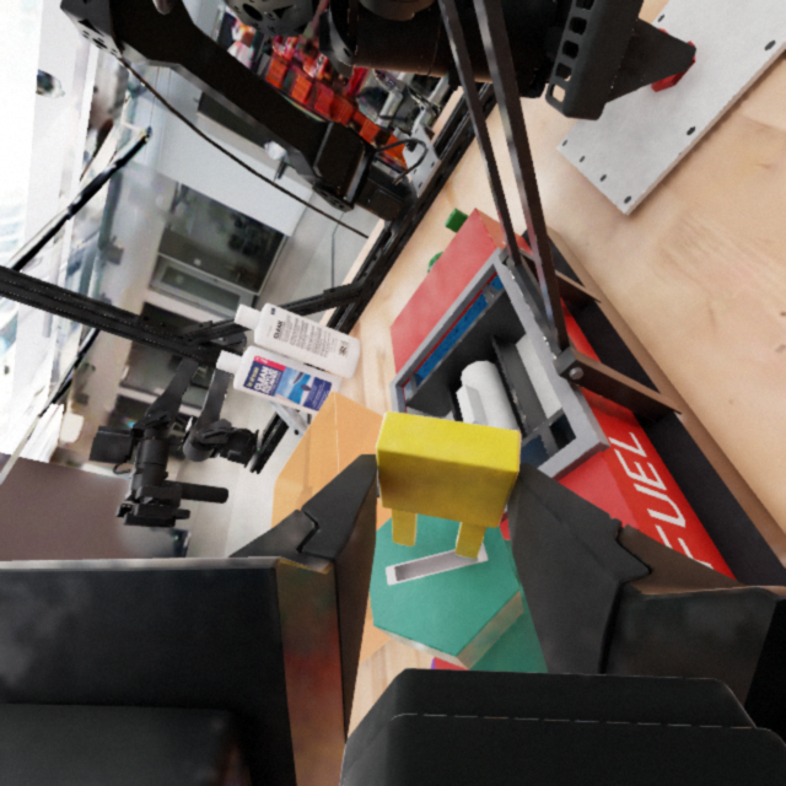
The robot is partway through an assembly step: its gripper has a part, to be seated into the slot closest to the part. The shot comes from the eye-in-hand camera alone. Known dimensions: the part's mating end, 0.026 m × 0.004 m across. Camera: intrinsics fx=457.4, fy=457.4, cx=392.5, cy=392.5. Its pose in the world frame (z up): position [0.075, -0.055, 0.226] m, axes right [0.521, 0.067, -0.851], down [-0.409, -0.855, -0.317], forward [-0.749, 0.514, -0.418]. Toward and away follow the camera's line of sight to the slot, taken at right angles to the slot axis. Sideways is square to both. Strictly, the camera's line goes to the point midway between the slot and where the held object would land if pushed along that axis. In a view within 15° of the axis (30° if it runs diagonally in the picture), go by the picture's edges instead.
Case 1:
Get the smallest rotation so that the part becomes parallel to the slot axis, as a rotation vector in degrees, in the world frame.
[4, -13, -2]
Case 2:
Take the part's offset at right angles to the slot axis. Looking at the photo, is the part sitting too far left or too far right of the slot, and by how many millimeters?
Too far right, 2.1 mm
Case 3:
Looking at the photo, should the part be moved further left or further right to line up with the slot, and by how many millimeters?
Further left, 2.1 mm
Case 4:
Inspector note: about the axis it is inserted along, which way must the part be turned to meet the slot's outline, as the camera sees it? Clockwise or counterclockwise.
counterclockwise
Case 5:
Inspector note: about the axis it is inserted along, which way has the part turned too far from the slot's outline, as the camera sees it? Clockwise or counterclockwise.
clockwise
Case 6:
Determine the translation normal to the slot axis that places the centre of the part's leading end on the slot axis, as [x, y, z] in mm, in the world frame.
[-0.1, -3.3, 0.5]
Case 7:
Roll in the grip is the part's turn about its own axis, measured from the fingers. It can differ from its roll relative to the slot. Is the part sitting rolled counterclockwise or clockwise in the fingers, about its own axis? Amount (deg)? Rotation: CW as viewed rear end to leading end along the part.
Clockwise, 9.8 degrees
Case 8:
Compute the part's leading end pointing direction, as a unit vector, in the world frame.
[-0.83, -0.16, -0.54]
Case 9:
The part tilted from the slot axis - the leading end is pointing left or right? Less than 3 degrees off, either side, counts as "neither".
Left
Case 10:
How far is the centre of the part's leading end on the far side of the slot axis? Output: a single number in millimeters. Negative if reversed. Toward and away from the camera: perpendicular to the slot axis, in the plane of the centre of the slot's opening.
2.6
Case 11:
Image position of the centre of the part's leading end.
(434, 548)
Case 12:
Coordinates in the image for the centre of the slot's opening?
(435, 563)
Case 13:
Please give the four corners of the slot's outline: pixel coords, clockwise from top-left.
(394, 566), (474, 546), (478, 560), (396, 581)
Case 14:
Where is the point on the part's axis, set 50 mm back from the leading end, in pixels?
(445, 465)
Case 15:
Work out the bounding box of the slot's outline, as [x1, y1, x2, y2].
[394, 546, 478, 581]
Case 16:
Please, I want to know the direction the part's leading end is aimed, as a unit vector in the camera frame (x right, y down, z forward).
[0.02, 0.65, 0.76]
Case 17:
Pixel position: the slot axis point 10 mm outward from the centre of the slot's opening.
(429, 553)
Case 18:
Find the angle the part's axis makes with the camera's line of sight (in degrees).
21.7 degrees
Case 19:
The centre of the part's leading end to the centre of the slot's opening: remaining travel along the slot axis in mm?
4.3 mm
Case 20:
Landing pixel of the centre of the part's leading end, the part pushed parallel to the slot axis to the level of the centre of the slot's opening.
(437, 553)
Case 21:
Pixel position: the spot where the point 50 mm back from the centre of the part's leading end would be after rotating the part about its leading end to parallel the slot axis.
(394, 477)
